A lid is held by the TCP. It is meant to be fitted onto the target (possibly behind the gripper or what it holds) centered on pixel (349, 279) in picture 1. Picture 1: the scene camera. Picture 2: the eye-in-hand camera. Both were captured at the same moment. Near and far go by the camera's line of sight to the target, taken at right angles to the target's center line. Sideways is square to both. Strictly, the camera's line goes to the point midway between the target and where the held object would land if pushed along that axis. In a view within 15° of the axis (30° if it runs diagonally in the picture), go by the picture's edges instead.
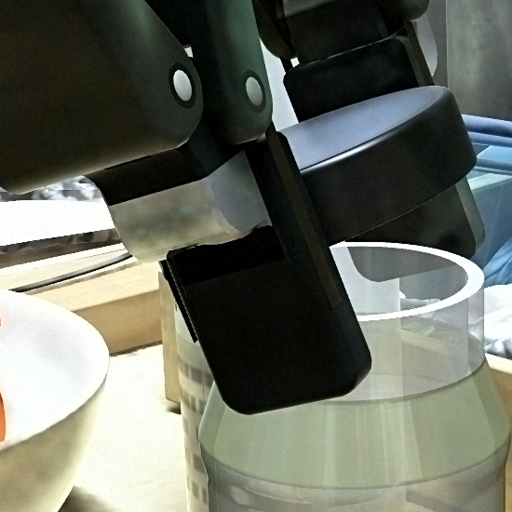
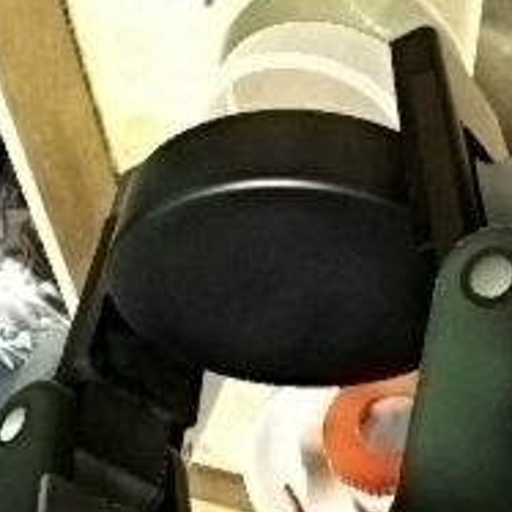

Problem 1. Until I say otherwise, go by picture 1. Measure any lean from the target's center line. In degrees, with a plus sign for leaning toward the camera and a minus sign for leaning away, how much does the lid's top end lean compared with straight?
-5°
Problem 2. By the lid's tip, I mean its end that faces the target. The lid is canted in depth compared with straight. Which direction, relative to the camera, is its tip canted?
Toward the camera
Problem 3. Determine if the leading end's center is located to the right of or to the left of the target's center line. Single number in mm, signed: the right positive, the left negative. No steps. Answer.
-4
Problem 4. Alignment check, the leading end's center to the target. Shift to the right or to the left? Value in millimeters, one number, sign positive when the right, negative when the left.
4
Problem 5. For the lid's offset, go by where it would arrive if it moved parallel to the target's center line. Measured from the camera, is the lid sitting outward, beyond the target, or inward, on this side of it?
Outward
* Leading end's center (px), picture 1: [319, 217]
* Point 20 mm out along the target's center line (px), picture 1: [346, 149]
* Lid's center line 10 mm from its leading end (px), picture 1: [295, 155]
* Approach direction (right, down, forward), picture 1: [0.05, 0.94, 0.33]
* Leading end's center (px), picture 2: [298, 232]
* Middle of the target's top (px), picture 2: [300, 172]
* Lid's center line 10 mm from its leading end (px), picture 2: [294, 295]
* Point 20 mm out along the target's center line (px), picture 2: [256, 258]
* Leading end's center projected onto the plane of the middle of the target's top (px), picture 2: [315, 195]
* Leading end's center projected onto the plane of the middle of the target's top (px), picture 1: [321, 276]
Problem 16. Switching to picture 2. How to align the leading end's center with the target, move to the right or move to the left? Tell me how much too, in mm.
Left, 4 mm
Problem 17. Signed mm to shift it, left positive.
4 mm
